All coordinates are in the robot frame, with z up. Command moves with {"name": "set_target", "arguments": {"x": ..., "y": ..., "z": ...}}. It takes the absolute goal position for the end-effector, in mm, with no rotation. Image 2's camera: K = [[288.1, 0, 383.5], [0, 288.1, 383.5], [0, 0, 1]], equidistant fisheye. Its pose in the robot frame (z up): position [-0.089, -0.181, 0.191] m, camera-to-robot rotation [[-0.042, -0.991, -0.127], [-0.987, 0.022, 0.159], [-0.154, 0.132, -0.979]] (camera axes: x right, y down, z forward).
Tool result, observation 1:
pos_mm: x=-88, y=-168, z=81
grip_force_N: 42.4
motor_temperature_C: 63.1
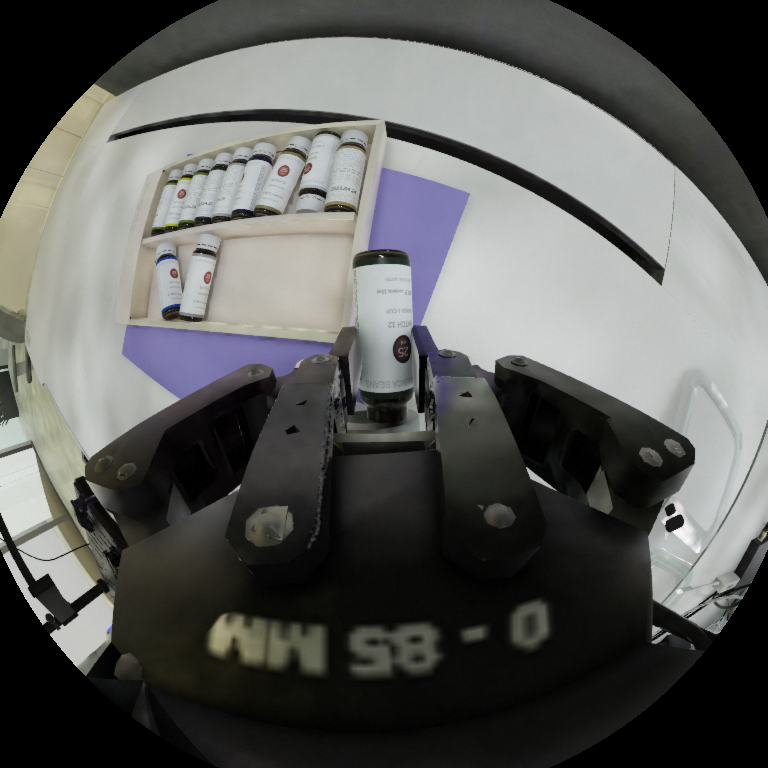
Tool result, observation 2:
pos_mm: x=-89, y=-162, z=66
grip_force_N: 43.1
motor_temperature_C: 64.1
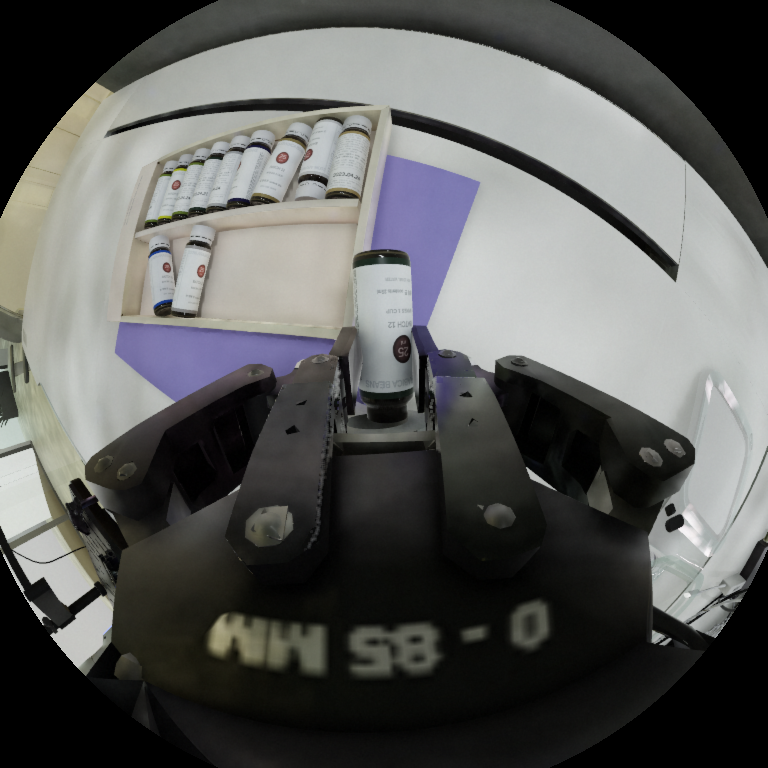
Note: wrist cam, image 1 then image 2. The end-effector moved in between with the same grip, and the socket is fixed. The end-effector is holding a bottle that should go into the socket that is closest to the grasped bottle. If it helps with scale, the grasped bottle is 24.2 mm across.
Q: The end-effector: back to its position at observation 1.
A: {"name": "set_target", "arguments": {"x": -88, "y": -168, "z": 81}}
